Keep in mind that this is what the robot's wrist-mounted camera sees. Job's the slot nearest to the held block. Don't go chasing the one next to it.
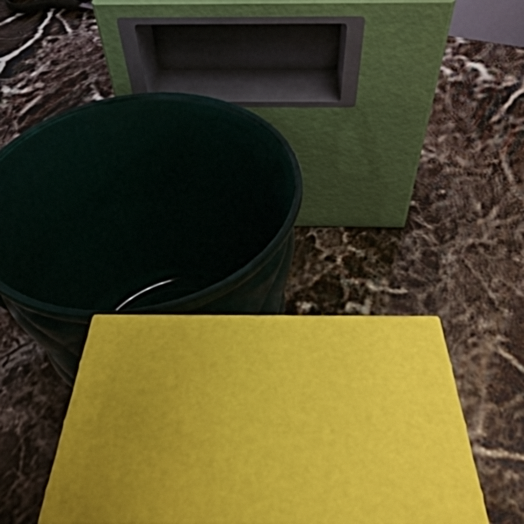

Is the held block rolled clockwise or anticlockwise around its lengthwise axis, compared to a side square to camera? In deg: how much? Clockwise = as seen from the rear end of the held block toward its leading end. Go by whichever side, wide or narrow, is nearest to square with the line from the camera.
Anticlockwise, 1 degree
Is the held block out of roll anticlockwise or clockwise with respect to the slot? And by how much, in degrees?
Clockwise, 1 degree
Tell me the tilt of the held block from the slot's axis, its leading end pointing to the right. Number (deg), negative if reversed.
-2
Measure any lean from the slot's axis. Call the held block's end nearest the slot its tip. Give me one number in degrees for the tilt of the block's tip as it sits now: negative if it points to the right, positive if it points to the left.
+2°
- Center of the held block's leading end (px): [265, 350]
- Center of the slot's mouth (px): [242, 65]
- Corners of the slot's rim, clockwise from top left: [134, 24], [347, 23], [340, 101], [149, 101]
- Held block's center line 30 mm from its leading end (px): [263, 492]
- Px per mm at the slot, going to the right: 2.8
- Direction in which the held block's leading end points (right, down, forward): [0.01, -0.74, 0.67]
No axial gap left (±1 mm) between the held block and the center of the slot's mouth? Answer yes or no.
No
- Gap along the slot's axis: 119 mm
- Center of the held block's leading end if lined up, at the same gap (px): [205, 347]
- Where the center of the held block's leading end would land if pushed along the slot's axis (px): [278, 65]
